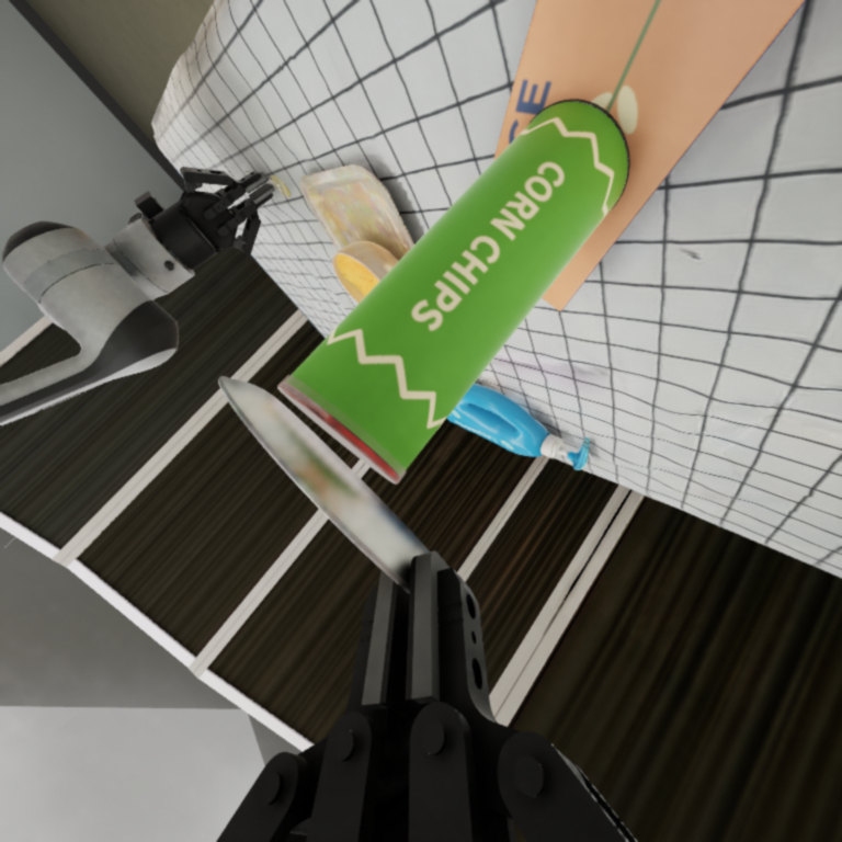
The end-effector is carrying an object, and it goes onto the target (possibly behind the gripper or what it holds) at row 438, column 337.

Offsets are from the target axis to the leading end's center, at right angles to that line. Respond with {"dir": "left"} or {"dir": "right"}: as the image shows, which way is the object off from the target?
{"dir": "right"}

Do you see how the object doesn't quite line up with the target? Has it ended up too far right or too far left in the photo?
It's ended up too far right.

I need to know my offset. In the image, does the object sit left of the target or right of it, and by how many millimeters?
Right of it, 18.0 mm

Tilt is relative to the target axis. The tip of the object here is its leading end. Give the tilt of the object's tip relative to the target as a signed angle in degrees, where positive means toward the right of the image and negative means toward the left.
+6°
